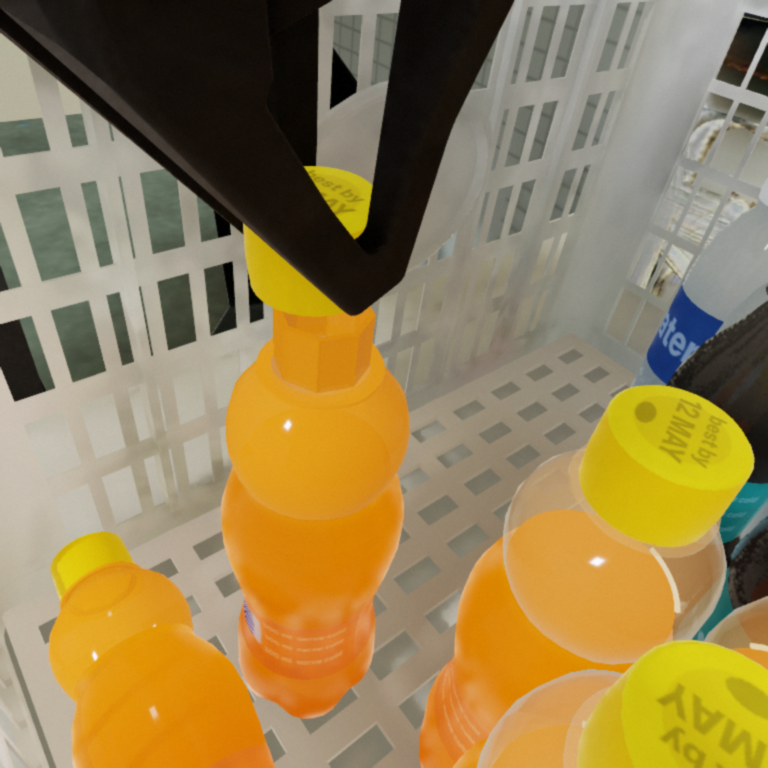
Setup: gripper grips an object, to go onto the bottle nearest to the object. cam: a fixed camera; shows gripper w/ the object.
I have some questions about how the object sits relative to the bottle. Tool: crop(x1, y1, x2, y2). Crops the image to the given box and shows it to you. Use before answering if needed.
crop(200, 200, 430, 430)
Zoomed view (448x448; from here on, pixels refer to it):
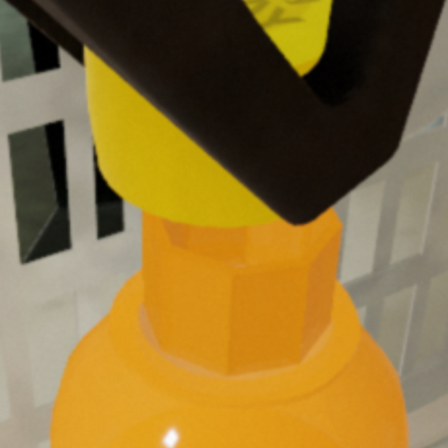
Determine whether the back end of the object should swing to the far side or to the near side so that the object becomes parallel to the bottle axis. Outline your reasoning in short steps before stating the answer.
If it were straight, the object would be seen about 58° from end-on
It's seen about 56° from end-on
Its back end leans 58 - 56 = 2° to the near side, so its lower end points to the far side
So: Far side
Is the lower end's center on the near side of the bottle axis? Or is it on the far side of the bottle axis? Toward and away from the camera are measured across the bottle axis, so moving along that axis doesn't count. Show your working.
Lower end at [224, 150], bottle at [242, 213]
Gap along the axis ≈ 9.1 mm
Pushed straight on, it lands at [221, 217]
Its miss has a component of 5.2 px to the near side
Scale that way ≈ 5.03 px/mm
Offset = 5.2 / 5.03 = 1.0 mm
So: Near side
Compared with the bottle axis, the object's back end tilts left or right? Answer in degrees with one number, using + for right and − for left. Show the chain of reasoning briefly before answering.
Lower end at [224, 150]
10 mm back along its center line: [223, 69]
If it were straight, that would be at [227, 68]
The difference has a component of 4.6 px left
At about 9.65 px/mm, that's 4.6 / 9.65 = 0.5 mm
Its back end leans asin(0.5 / 10) = 3° that way, so its lower end points right
So: -3
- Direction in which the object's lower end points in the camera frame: [-0.06, 0.72, 0.69]
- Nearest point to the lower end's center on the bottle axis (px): [246, 146]
